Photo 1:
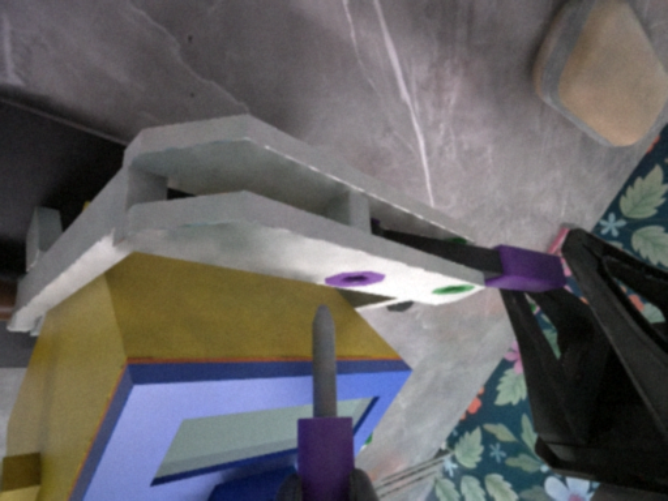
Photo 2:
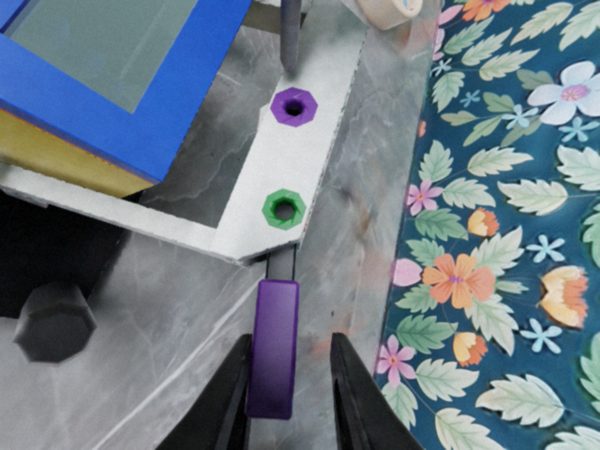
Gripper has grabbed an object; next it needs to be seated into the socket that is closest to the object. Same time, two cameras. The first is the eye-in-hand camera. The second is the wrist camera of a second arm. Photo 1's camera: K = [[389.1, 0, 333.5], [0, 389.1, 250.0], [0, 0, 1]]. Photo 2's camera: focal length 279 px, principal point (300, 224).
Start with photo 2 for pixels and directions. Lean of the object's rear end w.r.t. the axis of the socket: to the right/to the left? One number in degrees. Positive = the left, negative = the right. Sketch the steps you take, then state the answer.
Leading end at (287, 70)
20 mm back along its center line: (290, 11)
If it were straight, that would be at (285, 14)
The difference has a component of 5.1 px to the right
At about 3.4 px/mm, that's 5.1 / 3.4 = 1.5 mm
Its rear end leans asin(1.5 / 20) = 4° that way, so its leading end points to the left
Answer: -4
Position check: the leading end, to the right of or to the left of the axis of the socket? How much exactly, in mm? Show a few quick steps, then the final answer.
Leading end at (287, 70), socket at (294, 106)
Gap along the axis ≈ 7.3 mm
Pushed straight in, it lands at (288, 86)
Its miss has a component of 5.0 px to the left
Scale that way ≈ 2.62 px/mm
Offset = 5.0 / 2.62 = 1.9 mm
Answer: left, 1.9 mm
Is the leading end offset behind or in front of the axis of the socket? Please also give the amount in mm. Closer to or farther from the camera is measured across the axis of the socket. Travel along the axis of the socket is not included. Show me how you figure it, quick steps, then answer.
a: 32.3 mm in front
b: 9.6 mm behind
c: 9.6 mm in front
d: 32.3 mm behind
Photo 2: leading end at (287, 70), socket at (294, 106)
Photo 1: leading end at (322, 305), socket at (354, 279)
Let g be the gap along the axis, d the offset away from photo 2's camera, and s the offset to the right in photo 2
s ≈ -1.9 mm
In photo 2 it looks 12.0 mm out along the axis: 0.64 g + 0.77 d + 0.01 s = 12.0
In photo 1 it looks 6.3 mm out along the axis: 0.97 g - 0.12 d - 0.21 s = 6.3
Solving: g = 7.3 mm, d = 9.6 mm
Answer: b
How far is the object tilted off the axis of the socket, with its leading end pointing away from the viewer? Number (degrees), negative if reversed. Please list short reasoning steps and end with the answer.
If it were straight, the object would be seen about 46° from end-on
It's seen about 50° from end-on
Its rear end leans 50 - 46 = 4° away from the viewer, so its leading end points toward the viewer
Answer: -4
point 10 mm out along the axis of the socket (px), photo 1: (357, 314)
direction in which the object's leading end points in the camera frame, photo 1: [-0.03, -0.91, 0.41]
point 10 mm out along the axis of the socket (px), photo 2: (293, 86)
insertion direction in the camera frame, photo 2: [-0.01, 0.29, 0.96]
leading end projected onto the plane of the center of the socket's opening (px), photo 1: (321, 279)
